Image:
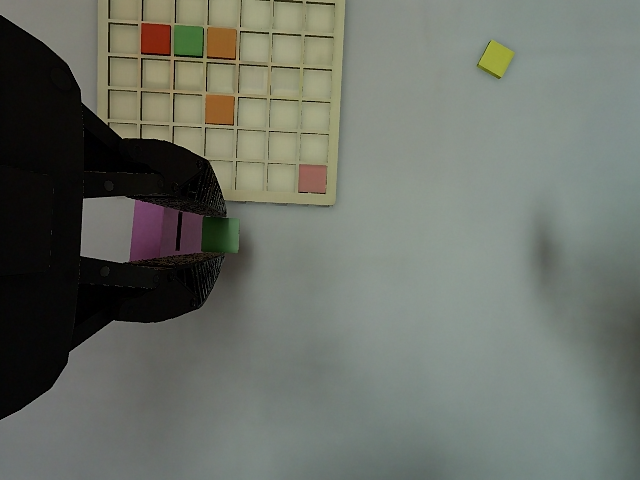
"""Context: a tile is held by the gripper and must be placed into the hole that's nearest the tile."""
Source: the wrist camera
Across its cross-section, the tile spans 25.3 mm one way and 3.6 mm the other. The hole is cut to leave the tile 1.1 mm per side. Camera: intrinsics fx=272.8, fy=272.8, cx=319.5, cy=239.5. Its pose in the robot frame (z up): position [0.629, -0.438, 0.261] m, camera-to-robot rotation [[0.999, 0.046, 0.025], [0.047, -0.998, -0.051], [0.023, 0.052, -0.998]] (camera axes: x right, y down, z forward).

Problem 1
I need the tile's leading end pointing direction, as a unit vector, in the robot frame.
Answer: [-0.99, 0.01, 0.13]

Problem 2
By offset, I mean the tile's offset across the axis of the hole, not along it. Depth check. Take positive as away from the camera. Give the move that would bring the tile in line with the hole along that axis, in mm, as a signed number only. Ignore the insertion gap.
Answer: +11.2

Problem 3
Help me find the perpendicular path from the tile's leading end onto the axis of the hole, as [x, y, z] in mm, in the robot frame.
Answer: [0.0, 0.8, -11.2]

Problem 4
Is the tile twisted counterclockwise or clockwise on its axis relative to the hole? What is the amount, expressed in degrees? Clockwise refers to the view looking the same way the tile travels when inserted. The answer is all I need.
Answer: Counterclockwise, 5.3°

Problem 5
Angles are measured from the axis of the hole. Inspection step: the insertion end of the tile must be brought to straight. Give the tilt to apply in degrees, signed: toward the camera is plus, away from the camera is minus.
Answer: -7.7°

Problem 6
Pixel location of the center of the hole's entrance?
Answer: [179, 231]

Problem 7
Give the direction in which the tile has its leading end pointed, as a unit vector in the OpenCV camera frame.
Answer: [-0.99, -0.05, -0.16]

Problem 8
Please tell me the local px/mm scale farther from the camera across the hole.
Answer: 0.6

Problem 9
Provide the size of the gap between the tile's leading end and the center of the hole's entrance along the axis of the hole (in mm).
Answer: 22.1 mm

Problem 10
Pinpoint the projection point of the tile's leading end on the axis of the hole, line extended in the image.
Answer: [208, 232]

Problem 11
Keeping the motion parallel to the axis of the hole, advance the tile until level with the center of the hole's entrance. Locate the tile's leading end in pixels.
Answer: [171, 232]
